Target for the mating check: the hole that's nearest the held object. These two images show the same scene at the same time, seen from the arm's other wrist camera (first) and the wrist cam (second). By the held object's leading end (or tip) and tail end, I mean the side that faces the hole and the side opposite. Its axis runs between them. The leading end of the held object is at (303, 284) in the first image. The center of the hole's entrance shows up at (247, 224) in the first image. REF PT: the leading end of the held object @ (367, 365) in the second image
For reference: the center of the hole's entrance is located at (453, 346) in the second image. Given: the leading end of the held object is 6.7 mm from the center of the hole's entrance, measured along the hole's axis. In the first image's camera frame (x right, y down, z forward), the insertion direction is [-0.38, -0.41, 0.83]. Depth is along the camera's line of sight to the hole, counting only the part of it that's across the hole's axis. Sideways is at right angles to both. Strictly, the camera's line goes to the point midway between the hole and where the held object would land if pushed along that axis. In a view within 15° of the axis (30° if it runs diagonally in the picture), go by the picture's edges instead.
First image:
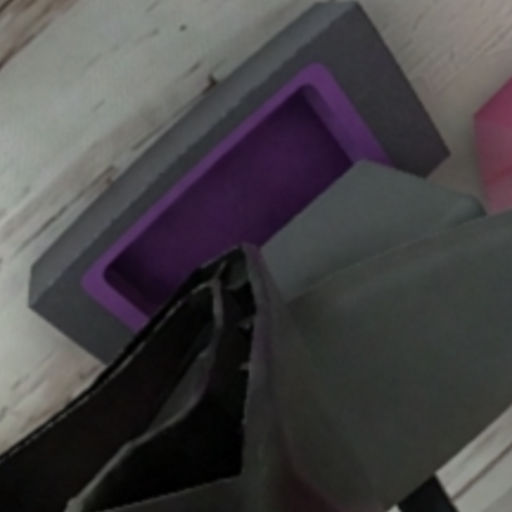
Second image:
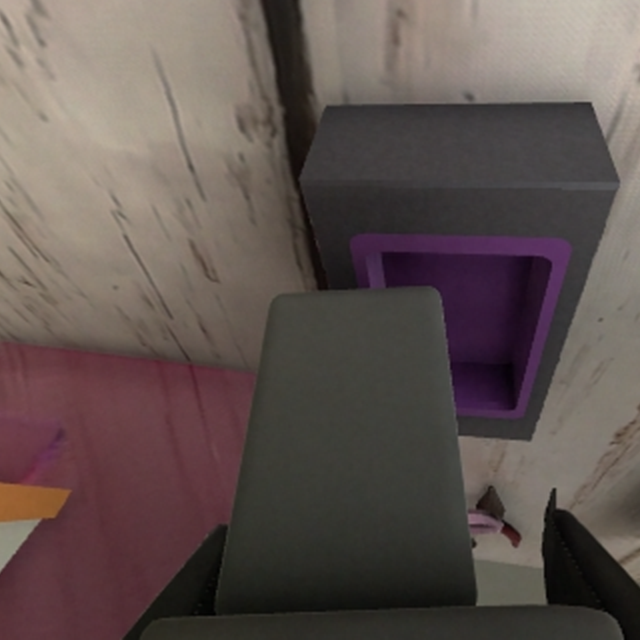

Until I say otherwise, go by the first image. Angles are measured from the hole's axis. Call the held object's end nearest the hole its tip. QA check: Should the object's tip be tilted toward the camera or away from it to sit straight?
The tip should be tilted 7° toward the camera.
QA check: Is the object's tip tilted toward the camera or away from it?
The tip is tilted 7° away from the camera.
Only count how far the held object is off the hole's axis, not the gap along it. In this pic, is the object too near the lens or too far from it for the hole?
Too far
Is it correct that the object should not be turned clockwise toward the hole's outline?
Yes
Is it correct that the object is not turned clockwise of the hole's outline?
No
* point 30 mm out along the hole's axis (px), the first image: (290, 271)
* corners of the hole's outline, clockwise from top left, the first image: (97, 275), (309, 78), (382, 182), (195, 356)
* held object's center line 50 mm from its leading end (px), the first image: (386, 369)
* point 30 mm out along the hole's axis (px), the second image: (452, 473)
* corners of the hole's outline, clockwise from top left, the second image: (364, 250), (554, 256), (515, 411), (390, 402)
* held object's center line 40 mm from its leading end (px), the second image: (366, 559)
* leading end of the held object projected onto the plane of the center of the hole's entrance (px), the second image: (371, 342)
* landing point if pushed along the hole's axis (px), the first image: (293, 273)
